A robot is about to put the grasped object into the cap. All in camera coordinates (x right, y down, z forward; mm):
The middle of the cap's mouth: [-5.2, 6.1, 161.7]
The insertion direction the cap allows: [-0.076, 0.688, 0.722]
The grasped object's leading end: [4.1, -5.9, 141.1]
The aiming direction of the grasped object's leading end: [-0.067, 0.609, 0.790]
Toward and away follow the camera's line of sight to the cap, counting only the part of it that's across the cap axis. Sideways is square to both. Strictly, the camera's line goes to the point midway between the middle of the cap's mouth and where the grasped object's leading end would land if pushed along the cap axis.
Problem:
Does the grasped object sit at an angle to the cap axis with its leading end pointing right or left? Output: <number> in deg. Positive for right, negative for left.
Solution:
0

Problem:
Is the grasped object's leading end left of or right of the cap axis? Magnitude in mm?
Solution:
Right, 7.9 mm

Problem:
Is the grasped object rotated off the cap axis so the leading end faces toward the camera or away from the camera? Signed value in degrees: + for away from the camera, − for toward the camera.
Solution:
6

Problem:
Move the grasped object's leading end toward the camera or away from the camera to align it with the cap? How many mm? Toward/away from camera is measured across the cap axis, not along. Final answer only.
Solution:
Away, 4.9 mm
